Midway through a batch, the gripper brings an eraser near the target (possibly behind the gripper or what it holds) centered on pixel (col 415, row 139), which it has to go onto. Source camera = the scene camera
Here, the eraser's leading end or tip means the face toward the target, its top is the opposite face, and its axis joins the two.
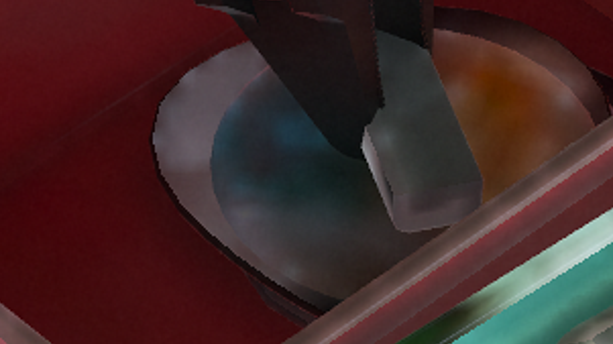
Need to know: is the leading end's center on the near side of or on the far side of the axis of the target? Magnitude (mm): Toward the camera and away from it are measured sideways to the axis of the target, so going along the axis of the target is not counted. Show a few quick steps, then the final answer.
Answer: Leading end at [401, 142], target at [415, 139]
Gap along the axis ≈ 5.1 mm
Pushed straight on, it lands at [400, 168]
Its miss has a component of 29.0 px to the near side
Scale that way ≈ 5.08 px/mm
Offset = 29.0 / 5.08 = 5.7 mm
So: 5.7 mm to the near side
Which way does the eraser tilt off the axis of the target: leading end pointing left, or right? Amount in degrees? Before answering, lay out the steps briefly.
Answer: Leading end at [401, 142]
10 mm back along its center line: [405, 90]
If it were straight, that would be at [404, 89]
The difference has a component of 1.1 px right
At about 7.37 px/mm, that's 1.1 / 7.37 = 0.1 mm
Its top leans asin(0.1 / 10) = 1° that way, so its leading end points left
So: 1° left
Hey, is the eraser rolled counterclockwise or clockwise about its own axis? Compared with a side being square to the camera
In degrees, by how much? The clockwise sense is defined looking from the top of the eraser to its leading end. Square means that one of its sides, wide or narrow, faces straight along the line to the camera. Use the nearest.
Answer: 19° counterclockwise
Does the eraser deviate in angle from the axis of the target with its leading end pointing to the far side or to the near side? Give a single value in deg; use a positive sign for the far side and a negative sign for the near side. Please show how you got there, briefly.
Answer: If it were straight, the eraser would be seen about 46° from end-on
It's seen about 45° from end-on
Its top leans 46 - 45 = 1° to the near side, so its leading end points to the far side
So: 1
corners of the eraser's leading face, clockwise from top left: [323, 61], [406, 46], [483, 225], [397, 241]
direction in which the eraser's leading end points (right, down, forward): [-0.03, 0.72, 0.69]
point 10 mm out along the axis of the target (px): [417, 87]
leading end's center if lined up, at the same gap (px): [416, 113]
